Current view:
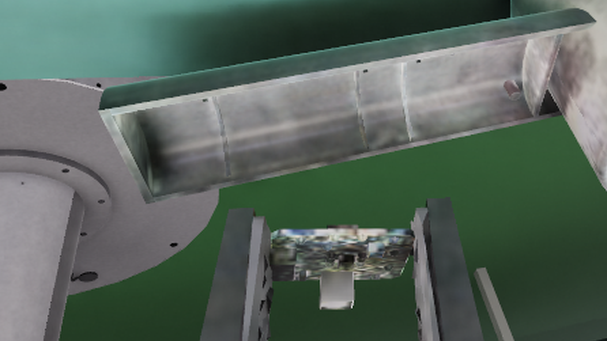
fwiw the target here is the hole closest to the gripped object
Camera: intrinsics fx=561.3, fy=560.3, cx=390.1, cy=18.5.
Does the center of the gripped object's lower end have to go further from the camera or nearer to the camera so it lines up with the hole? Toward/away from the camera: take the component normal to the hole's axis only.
Nearer
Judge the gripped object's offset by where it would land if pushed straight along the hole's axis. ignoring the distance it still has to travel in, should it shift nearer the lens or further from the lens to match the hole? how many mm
nearer the lens, 10.2 mm
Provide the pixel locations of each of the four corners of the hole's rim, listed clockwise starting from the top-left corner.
(111, 115), (559, 34), (534, 117), (152, 198)
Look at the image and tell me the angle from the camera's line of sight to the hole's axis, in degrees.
52.6°
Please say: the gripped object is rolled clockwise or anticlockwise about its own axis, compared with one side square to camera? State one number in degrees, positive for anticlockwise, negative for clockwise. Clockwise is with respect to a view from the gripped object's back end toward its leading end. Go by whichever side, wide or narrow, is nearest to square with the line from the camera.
-5.4
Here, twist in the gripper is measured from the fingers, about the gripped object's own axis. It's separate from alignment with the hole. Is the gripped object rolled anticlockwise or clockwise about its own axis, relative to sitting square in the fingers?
Clockwise
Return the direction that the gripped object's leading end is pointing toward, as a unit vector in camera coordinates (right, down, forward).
[-0.07, -0.71, 0.70]
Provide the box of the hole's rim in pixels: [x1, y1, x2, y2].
[111, 34, 559, 198]
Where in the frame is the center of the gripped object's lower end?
(341, 231)
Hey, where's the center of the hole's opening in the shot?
(355, 116)
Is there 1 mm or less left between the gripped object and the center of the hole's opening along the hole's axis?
No
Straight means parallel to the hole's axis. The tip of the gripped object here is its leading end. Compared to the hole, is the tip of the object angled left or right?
Right.
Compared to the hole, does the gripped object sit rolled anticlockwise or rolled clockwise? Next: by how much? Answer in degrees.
Clockwise, 6.9°
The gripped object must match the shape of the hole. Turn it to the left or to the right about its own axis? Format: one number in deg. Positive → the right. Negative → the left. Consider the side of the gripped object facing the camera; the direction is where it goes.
-6.9
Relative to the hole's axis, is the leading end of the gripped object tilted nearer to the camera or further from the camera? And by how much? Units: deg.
Nearer, 2.5°
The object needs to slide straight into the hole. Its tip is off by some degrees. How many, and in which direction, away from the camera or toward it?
2.5 degrees, toward the camera.
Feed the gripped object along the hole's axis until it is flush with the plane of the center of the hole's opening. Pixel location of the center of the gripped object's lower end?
(324, 153)
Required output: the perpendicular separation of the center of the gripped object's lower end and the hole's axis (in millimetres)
13.1 mm
